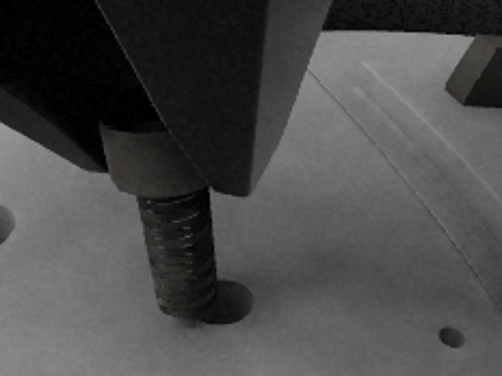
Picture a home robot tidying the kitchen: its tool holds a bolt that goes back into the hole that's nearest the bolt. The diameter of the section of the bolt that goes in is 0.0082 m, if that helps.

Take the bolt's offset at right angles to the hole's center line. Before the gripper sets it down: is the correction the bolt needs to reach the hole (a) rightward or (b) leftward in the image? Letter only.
a

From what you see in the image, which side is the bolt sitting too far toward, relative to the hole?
The left

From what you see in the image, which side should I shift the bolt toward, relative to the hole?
The right

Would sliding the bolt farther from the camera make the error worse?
No

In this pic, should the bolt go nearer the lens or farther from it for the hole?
Farther

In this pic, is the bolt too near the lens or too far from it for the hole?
Too near
